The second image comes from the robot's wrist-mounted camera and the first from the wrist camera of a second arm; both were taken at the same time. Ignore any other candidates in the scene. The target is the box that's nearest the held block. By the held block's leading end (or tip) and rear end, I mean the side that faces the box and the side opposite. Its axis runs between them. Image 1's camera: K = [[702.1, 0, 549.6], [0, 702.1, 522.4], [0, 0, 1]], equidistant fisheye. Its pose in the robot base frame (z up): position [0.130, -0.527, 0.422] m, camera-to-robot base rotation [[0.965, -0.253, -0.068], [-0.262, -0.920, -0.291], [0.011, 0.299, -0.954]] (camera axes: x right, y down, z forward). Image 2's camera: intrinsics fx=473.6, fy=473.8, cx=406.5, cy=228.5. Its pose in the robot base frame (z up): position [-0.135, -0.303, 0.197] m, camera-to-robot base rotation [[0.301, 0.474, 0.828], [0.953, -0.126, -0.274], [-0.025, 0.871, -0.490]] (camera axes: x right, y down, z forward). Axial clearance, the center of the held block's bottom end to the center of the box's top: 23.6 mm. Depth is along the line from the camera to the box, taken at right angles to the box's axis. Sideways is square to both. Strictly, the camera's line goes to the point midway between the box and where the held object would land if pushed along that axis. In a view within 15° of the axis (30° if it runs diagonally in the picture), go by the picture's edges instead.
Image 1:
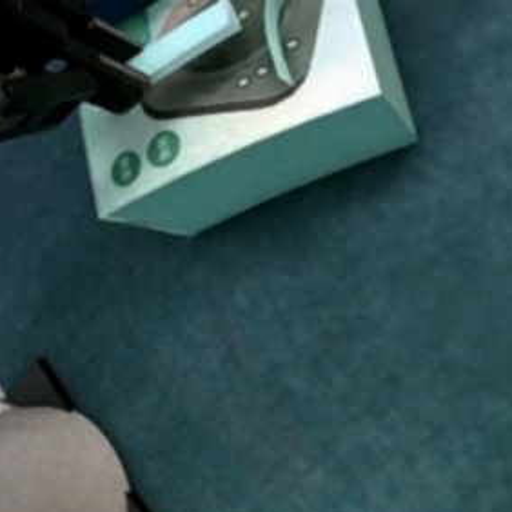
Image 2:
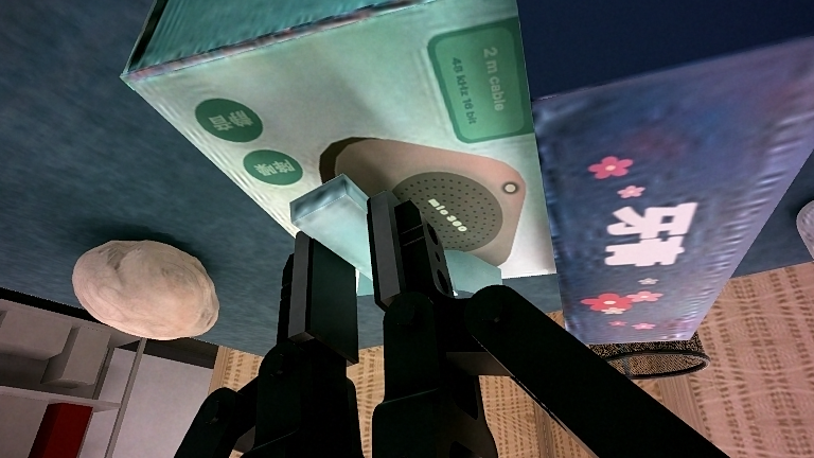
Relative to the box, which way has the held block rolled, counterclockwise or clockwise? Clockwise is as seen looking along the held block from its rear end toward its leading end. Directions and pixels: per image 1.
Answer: counterclockwise
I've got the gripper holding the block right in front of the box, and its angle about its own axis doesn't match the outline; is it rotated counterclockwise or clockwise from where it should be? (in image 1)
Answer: It's rotated 9° counterclockwise from where it should be.
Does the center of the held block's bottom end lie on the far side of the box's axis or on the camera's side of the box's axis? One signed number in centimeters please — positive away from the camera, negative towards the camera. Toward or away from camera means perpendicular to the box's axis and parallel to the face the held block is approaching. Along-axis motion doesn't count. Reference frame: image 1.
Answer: 0.52
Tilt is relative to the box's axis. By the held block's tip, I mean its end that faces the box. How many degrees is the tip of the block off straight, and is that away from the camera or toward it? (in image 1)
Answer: 11°, toward the camera
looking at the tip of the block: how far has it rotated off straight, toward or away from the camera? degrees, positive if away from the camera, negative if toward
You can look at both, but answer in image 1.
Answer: -11°
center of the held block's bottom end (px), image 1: [165, 61]
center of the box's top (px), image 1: [206, 61]
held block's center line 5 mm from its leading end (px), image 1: [160, 57]
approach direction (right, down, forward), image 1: [-0.01, -0.30, 0.95]
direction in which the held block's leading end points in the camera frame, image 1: [0.06, -0.09, 0.99]
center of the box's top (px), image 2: [403, 204]
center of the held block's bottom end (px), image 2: [385, 247]
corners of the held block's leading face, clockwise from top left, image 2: [286, 201], [343, 173], [454, 278], [412, 295]
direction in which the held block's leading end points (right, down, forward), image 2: [-0.18, -0.82, 0.55]
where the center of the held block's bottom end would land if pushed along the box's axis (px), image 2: [388, 188]
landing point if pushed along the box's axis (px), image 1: [187, 74]
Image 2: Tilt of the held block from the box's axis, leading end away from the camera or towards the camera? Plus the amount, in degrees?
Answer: 5 degrees away
